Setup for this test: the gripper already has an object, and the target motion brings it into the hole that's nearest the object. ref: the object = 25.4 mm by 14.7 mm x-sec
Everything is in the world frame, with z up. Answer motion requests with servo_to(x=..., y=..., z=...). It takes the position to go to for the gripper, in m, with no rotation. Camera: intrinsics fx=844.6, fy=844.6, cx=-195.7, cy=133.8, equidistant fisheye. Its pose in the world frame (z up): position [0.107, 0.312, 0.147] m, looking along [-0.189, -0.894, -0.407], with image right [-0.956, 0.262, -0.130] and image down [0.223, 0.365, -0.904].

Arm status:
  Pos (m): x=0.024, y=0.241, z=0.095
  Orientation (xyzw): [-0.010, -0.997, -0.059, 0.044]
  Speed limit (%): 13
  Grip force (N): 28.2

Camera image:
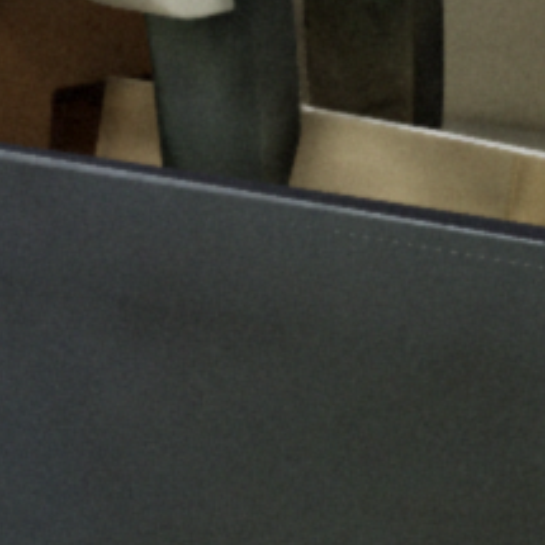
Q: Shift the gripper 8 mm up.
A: servo_to(x=0.024, y=0.241, z=0.103)
